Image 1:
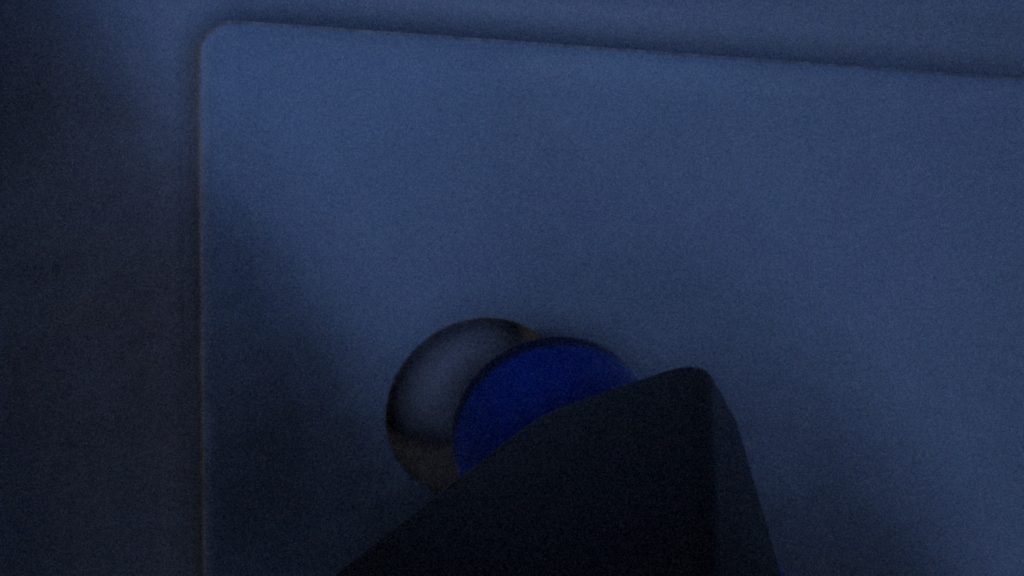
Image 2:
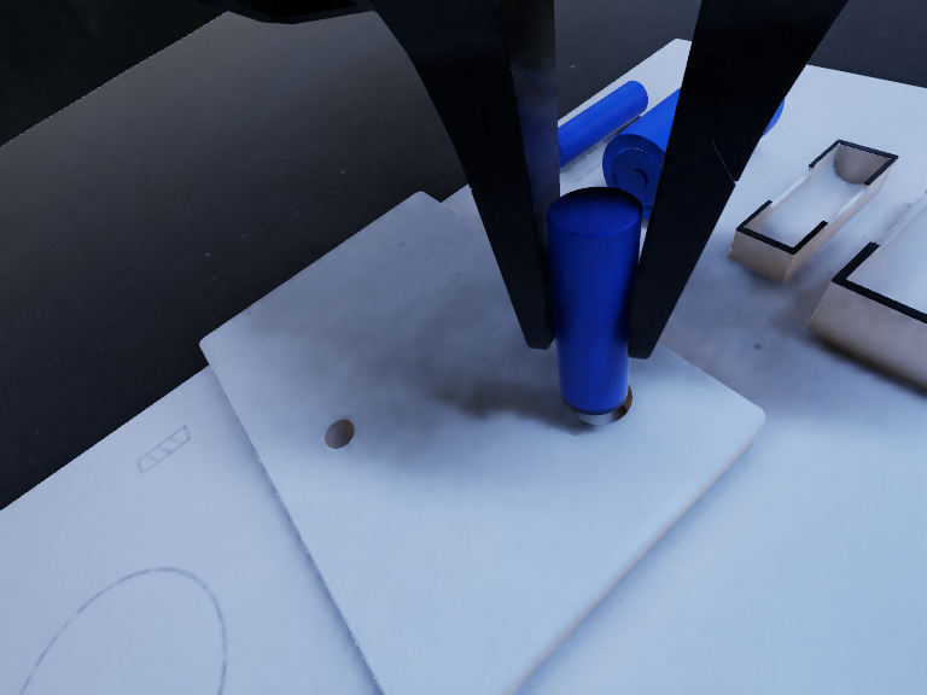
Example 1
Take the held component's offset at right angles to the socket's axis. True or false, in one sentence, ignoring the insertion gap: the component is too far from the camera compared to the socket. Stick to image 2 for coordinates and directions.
False, it is not too far from the camera.
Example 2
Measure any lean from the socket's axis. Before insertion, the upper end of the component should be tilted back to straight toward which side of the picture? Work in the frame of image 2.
Left
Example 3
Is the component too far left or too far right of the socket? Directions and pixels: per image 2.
left
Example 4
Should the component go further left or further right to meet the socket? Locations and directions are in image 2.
right
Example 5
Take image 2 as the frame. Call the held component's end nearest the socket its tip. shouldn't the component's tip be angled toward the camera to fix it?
no
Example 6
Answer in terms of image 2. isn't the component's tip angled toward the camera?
yes
